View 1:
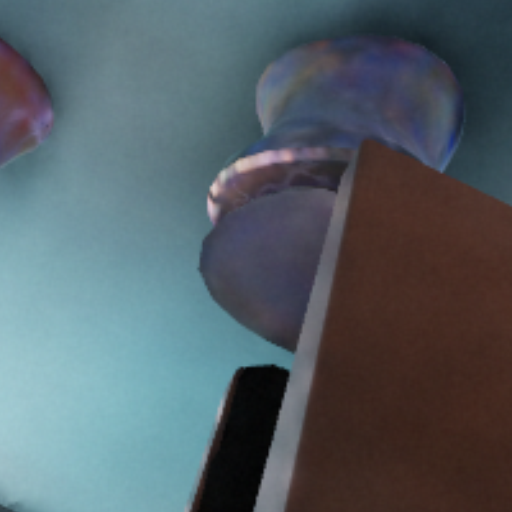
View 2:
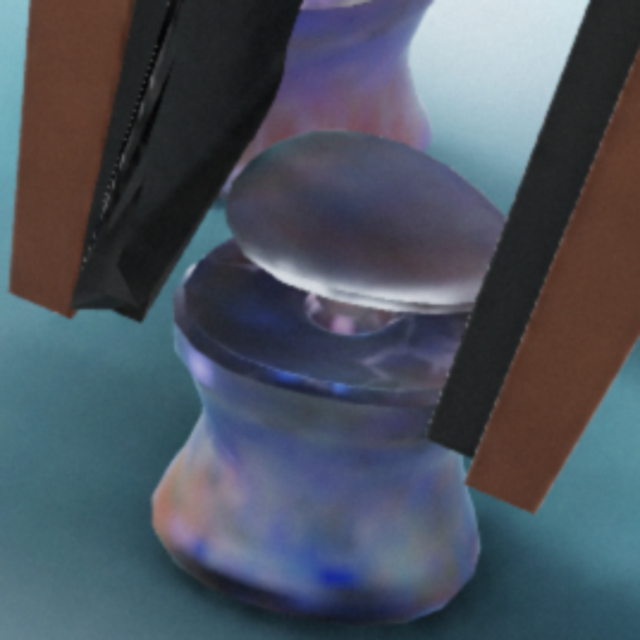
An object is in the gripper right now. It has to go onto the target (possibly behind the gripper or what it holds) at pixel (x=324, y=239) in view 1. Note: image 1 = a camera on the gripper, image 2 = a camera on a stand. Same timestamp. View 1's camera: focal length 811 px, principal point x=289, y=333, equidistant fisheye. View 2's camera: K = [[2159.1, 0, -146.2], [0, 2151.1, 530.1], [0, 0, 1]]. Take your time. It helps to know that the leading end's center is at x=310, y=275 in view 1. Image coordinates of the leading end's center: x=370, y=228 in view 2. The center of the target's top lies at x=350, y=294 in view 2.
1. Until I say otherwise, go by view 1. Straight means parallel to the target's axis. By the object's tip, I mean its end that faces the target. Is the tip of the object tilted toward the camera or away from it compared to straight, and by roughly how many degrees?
Away from the camera, 9°
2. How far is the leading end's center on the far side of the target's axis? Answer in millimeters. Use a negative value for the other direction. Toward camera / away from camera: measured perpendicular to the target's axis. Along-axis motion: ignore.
-1
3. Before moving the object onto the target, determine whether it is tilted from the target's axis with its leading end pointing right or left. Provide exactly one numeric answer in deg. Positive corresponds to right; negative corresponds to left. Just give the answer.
3
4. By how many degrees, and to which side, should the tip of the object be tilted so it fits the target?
3° to the left
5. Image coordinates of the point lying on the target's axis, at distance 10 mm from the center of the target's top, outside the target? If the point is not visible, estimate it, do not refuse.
x=300, y=317
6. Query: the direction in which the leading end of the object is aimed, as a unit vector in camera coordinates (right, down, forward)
[0.26, -0.66, 0.71]
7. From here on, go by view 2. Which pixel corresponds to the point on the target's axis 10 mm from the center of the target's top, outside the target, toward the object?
x=368, y=170
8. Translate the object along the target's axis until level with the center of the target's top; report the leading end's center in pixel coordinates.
x=360, y=294
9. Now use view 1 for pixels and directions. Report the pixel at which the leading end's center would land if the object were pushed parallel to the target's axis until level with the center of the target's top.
x=323, y=234
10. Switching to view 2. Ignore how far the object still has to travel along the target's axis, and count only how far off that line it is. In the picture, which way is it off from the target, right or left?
right
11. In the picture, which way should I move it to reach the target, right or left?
left
